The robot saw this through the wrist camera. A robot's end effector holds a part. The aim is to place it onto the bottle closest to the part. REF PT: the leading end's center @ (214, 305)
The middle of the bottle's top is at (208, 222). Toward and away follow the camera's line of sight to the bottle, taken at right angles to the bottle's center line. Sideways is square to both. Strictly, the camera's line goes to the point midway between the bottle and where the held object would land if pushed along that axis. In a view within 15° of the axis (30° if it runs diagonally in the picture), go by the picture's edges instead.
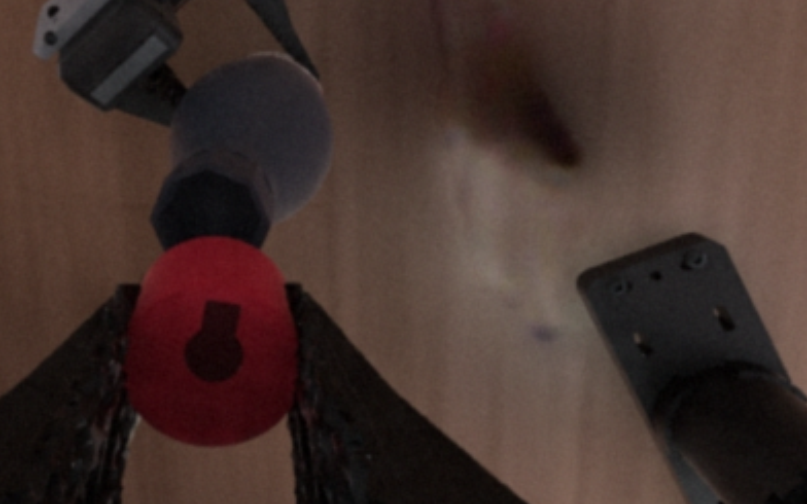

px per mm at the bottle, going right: 4.6
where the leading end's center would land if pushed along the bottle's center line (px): (218, 293)

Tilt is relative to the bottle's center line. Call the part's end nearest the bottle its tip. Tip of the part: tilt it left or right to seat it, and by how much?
Right by 9°

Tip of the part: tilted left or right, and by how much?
Left by 9°

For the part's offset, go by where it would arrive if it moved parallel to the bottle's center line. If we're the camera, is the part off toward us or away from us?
away from us
